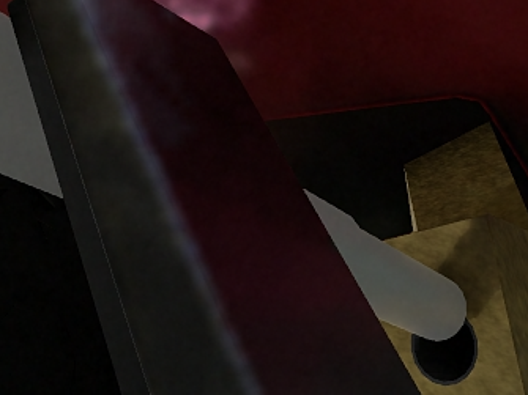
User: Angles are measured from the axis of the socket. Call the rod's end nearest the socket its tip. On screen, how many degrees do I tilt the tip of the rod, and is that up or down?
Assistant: 6°, up

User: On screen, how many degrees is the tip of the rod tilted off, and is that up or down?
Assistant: 6°, down

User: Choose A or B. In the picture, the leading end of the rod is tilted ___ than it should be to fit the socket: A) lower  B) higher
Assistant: A

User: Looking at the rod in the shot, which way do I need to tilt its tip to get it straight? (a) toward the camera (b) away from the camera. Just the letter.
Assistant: a

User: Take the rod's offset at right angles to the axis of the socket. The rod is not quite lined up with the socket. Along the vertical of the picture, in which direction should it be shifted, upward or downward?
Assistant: Downward

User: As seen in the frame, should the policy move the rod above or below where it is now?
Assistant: Below

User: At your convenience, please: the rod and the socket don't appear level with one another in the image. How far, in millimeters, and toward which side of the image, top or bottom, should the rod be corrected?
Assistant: Toward the bottom, 5.3 mm

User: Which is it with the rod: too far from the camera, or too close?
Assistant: Too far from the camera, 0.7 mm.

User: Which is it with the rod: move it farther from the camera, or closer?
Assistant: Move it closer to the camera, 0.7 mm.

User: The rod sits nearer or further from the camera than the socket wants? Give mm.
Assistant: Further, 0.7 mm.
